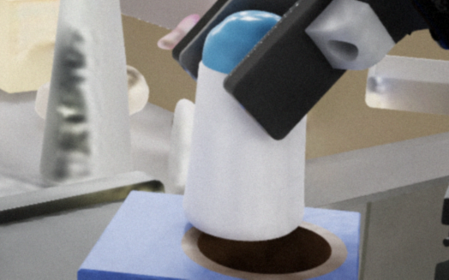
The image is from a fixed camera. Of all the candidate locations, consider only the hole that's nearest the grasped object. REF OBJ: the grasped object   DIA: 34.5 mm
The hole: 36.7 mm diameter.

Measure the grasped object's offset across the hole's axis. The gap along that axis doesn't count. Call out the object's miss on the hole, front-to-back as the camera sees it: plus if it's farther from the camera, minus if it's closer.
+13 mm
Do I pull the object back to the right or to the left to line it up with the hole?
right
